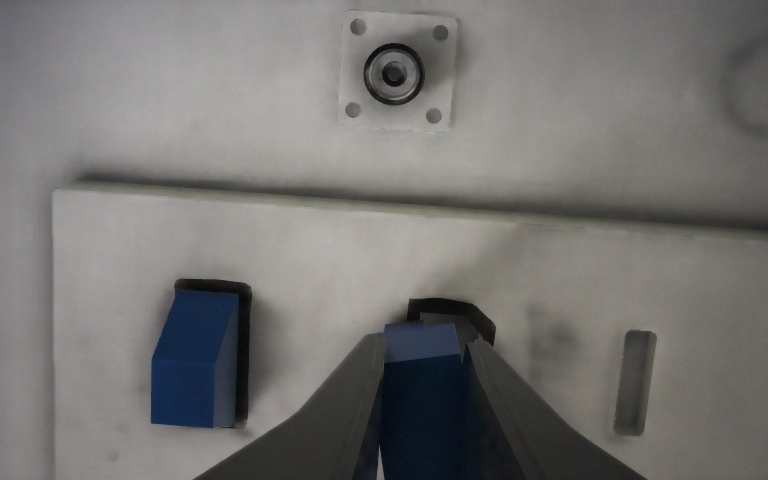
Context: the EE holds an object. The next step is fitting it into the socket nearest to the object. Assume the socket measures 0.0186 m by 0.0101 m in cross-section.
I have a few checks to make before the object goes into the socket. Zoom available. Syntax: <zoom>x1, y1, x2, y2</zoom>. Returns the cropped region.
<zoom>280, 230, 530, 480</zoom>
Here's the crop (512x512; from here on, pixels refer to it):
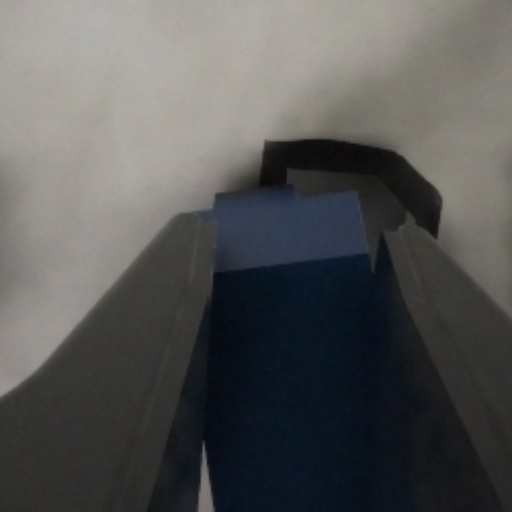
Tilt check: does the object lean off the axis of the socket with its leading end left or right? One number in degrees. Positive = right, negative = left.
-1
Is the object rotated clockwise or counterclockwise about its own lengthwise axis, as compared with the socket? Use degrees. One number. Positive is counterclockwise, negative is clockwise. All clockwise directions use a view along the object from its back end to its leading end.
+12
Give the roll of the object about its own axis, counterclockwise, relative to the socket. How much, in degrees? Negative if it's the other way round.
+12
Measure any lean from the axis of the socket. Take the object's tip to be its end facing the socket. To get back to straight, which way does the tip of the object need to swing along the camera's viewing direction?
Toward the camera
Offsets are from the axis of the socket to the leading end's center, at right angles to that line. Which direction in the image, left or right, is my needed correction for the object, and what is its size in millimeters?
Right, 4 mm
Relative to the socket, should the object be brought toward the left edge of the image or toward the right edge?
It should be brought toward the right edge.
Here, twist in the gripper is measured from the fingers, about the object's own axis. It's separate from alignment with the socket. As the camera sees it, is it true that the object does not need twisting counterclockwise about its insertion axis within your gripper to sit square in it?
Yes
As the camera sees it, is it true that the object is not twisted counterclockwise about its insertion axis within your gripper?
No
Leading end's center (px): (290,298)
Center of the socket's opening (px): (343,290)
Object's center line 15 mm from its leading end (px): (293,369)
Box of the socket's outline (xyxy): [270, 168, 414, 406]
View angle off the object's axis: 18 degrees
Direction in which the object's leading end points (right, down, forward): [0.03, -0.17, 0.99]
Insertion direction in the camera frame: [0.03, -0.21, 0.98]
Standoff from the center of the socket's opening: 2 mm
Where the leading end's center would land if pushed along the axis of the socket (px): (290,289)
